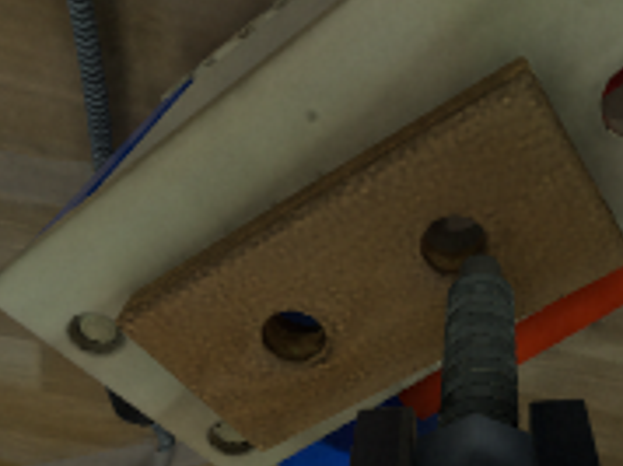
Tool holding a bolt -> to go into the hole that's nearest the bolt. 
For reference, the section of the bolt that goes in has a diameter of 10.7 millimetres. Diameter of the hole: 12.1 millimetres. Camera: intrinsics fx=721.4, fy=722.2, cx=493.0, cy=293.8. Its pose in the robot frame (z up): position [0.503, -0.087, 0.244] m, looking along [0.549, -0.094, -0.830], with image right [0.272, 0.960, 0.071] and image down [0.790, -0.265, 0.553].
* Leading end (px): (480, 270)
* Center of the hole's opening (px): (454, 247)
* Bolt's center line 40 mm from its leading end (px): (478, 457)
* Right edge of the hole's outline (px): (488, 244)
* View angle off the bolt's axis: 37 deg
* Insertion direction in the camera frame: [-0.07, -0.55, 0.83]
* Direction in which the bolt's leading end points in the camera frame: [-0.01, -0.63, 0.78]
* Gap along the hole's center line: 8 mm
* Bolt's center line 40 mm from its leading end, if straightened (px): (498, 437)
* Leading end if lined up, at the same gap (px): (455, 270)
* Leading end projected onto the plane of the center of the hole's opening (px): (478, 247)
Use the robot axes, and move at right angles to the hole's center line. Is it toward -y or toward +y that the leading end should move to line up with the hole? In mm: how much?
-y, 4 mm
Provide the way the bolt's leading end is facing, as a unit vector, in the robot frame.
[-0.07, 0.09, -0.99]
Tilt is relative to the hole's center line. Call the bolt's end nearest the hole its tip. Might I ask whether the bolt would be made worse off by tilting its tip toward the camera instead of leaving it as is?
Yes
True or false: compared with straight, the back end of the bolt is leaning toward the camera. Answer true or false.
false
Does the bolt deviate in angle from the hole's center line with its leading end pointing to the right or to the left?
Right
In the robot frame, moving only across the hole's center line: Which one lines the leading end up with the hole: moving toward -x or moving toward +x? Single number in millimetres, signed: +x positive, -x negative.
-1
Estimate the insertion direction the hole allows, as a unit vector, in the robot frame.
[0.00, 0.00, -1.00]
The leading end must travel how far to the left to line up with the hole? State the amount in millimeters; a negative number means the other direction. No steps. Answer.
+4
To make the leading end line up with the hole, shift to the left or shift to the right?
Left
